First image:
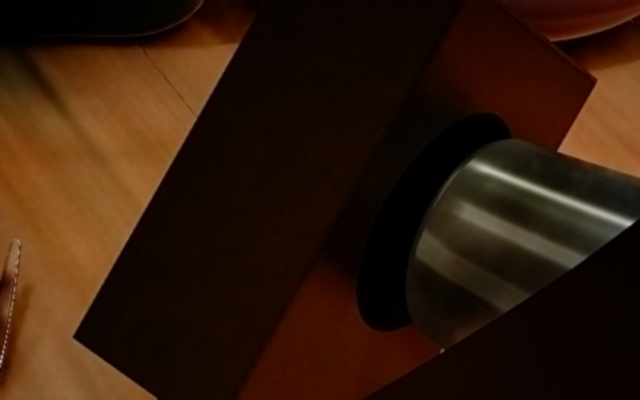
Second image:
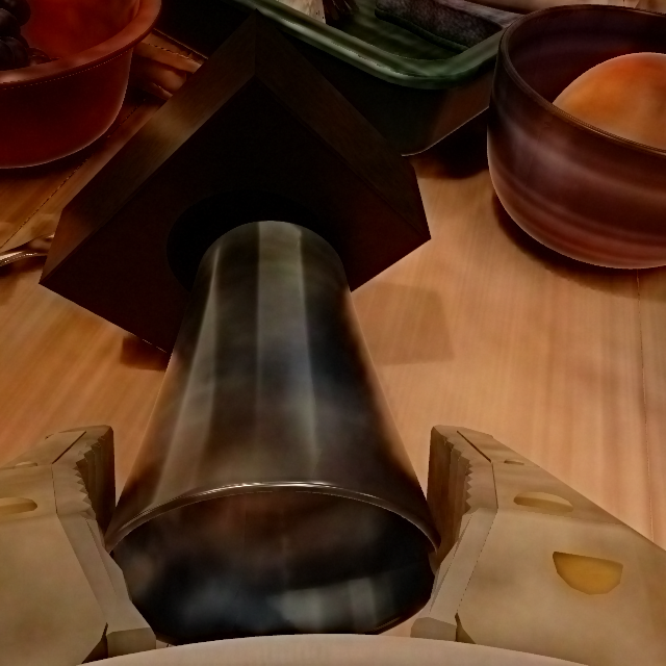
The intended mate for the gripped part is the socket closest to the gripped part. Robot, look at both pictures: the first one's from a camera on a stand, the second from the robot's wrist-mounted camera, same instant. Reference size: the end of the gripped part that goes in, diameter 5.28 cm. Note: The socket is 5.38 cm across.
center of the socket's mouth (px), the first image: [437, 223]
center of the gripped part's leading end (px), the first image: [469, 236]
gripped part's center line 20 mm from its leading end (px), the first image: [542, 272]
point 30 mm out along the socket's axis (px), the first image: [547, 289]
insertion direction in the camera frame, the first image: [-0.75, -0.46, 0.48]
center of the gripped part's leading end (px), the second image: [271, 278]
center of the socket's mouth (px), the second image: [250, 257]
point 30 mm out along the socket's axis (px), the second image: [248, 325]
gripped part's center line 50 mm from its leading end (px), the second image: [271, 390]
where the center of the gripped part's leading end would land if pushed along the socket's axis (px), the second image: [271, 269]
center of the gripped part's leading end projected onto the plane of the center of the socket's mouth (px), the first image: [454, 227]

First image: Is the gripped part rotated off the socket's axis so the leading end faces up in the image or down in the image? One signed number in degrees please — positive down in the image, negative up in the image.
+4

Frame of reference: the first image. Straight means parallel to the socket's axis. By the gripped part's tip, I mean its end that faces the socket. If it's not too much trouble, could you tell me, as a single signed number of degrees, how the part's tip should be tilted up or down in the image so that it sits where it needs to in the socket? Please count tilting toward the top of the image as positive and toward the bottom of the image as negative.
+4°

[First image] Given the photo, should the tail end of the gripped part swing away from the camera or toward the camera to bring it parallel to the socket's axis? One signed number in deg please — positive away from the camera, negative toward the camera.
+5

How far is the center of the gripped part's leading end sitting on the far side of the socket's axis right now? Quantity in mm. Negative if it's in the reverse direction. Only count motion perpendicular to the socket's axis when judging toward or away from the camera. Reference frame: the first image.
+9

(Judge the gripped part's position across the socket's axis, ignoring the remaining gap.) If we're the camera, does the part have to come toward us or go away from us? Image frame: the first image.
toward us
